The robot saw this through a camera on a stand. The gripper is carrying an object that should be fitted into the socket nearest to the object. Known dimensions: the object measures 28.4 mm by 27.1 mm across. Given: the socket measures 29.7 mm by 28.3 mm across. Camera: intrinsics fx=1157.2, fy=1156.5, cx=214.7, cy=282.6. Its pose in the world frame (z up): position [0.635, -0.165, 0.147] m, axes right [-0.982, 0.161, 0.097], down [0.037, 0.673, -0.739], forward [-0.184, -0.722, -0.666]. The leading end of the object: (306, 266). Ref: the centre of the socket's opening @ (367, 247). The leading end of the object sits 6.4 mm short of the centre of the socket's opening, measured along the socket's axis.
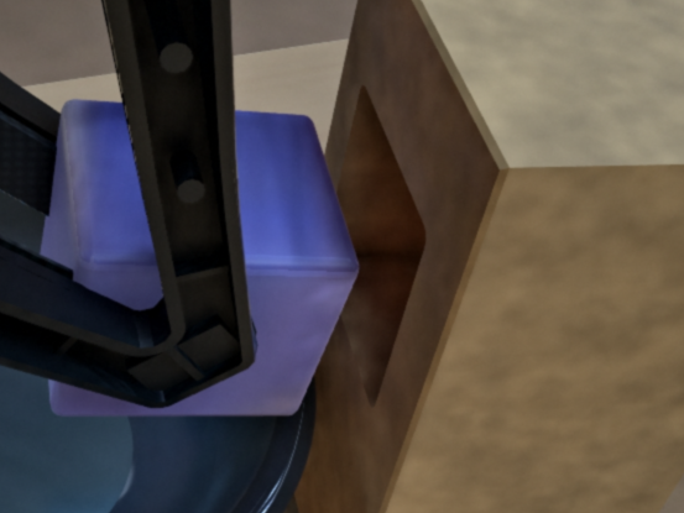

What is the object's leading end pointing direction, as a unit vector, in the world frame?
[-1.00, -0.01, -0.10]
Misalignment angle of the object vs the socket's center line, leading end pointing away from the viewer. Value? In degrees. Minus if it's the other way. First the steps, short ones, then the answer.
If it were straight, the object would be seen about 75° from end-on
It's seen about 71° from end-on
Its rear end leans 75 - 71 = 4° toward the viewer, so its leading end points away from the viewer
So: 4
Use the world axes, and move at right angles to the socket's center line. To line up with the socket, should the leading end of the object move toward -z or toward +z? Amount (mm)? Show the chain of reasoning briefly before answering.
Move toward the bottom of the picture ≈ -2.2 mm, along [0.00, 0.66, -0.75]
Move away from the viewer ≈ -5.3 mm, along [0.00, -0.75, -0.66]
z: -2.2 × -0.75 + -5.3 × -0.66 = 5.1 mm
So: +z, 5.1 mm
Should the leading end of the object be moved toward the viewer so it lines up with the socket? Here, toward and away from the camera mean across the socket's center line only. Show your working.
Leading end at (306, 266), socket at (367, 247)
Gap along the axis ≈ 6.4 mm
Pushed straight in, it lands at (355, 265)
Its miss has a component of 13.0 px away from the viewer
Scale that way ≈ 2.47 px/mm
Offset = 13.0 / 2.47 = 5.3 mm
So: Yes
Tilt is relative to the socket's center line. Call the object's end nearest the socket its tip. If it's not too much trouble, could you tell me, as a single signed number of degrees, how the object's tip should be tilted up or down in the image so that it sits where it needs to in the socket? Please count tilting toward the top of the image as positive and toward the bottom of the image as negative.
+4°
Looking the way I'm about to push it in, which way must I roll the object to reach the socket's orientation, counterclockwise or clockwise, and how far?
Counterclockwise, 3°.
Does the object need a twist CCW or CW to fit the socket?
It needs a 3° twist CCW.
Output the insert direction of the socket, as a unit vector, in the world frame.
[-1.00, 0.00, 0.00]
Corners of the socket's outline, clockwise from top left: (362, 79), (428, 235), (372, 413), (321, 256)
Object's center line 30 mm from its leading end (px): (69, 259)
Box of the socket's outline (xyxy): [321, 79, 428, 413]
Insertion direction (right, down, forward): [0.98, -0.04, 0.18]
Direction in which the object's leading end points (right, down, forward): [0.97, 0.03, 0.26]
